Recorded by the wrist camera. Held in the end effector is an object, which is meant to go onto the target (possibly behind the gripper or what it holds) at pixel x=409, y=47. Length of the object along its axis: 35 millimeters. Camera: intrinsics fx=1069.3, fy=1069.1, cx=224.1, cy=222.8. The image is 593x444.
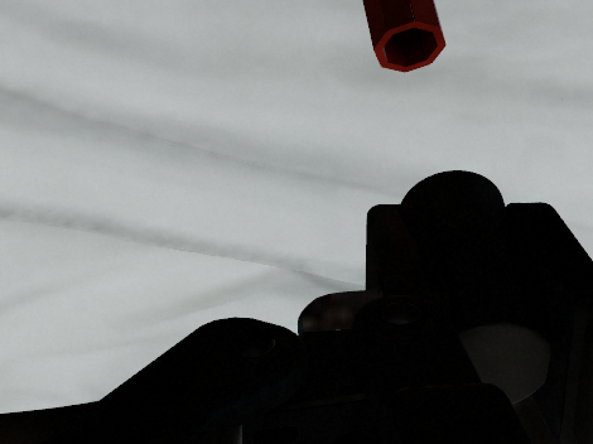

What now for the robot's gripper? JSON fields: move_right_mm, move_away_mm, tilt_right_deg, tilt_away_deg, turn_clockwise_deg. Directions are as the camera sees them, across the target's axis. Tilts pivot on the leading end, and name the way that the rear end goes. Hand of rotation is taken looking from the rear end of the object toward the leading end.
{"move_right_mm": 0.0, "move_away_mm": -4.2, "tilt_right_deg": 0, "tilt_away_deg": 18, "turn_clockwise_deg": 0}
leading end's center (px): [450, 212]
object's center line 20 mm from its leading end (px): [471, 295]
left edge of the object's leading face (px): [398, 224]
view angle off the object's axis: 39°
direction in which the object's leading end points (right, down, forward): [0.01, -0.62, 0.79]
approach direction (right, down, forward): [-0.08, -0.82, 0.56]
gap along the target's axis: 32.5 mm
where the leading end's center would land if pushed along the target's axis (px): [413, 63]
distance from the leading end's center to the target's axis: 4.2 mm
